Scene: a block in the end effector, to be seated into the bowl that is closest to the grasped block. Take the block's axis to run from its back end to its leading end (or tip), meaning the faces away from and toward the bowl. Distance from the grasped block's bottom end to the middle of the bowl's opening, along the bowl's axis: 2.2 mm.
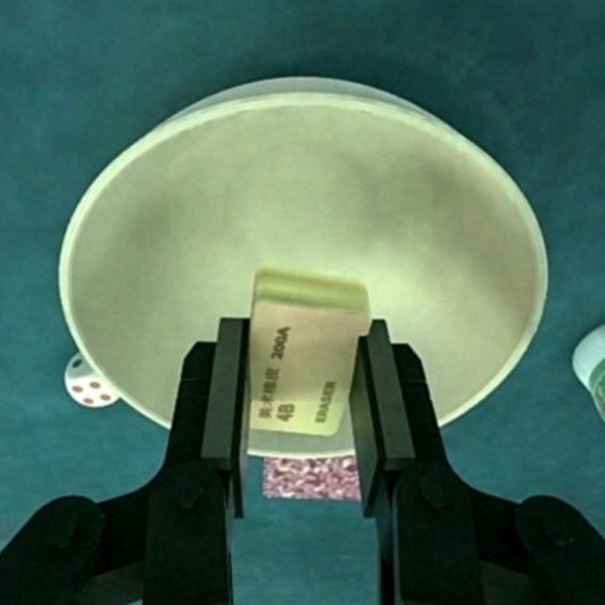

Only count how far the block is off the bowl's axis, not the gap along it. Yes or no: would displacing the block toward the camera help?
Yes

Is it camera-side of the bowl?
No.

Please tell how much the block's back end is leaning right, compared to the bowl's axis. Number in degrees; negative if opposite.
+1

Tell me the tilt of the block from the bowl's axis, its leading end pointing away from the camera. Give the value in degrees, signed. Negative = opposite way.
+1

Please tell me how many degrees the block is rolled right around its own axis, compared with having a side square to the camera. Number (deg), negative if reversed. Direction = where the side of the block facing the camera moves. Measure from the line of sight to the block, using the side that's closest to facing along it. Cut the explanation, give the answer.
+9

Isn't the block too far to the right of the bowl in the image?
No

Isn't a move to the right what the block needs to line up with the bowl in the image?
Yes

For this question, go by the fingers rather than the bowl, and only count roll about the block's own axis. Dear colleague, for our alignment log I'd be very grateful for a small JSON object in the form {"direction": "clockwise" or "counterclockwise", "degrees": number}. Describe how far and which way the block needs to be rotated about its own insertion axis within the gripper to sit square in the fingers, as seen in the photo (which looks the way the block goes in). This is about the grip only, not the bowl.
{"direction": "counterclockwise", "degrees": 7}

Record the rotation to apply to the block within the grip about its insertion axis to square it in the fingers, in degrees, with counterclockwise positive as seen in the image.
+7°
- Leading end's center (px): [299, 337]
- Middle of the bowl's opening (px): [302, 327]
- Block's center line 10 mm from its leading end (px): [299, 367]
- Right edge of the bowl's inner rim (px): [528, 326]
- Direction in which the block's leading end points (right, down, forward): [-0.01, -0.64, 0.77]
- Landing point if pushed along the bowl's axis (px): [299, 331]
